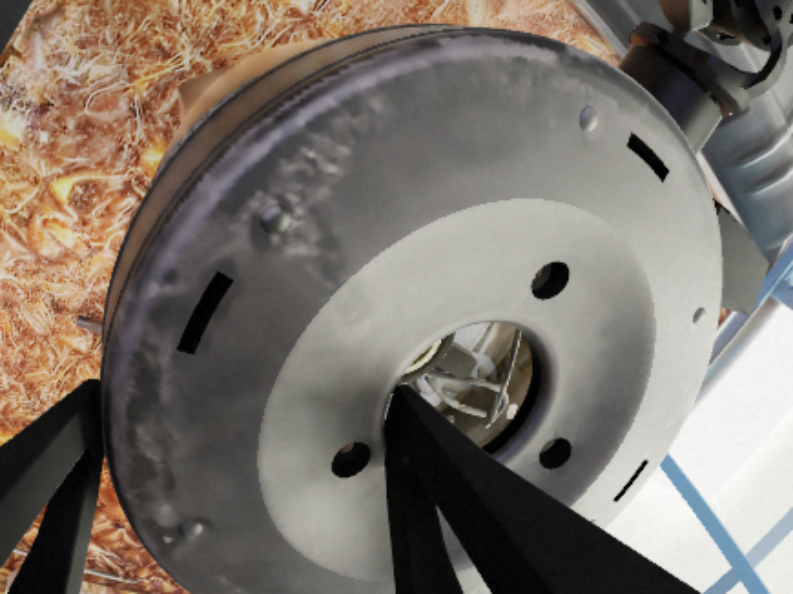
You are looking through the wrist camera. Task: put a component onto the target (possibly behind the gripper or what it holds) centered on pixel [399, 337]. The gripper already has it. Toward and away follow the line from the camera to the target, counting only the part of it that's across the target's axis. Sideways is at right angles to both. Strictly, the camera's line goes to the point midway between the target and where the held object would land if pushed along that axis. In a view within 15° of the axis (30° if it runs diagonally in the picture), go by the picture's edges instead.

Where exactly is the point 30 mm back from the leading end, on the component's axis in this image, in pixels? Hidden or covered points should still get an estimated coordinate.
(486, 427)
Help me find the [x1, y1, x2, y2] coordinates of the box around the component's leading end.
[103, 23, 657, 572]
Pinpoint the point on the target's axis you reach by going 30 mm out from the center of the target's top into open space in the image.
(435, 406)
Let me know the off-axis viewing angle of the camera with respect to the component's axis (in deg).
39 deg
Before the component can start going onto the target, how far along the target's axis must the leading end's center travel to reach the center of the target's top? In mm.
17.5 mm
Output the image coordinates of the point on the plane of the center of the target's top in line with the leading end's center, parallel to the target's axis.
(407, 320)
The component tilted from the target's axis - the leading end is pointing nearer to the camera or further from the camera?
further
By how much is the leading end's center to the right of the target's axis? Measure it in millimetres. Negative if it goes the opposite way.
+4.2
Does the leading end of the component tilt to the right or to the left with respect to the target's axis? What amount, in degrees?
left, 6 deg
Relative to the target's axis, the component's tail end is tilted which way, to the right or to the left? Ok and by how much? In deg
right, 6 deg
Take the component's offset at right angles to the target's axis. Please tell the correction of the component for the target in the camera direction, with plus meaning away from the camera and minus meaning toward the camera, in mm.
+3.4 mm
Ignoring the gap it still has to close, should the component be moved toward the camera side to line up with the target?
No
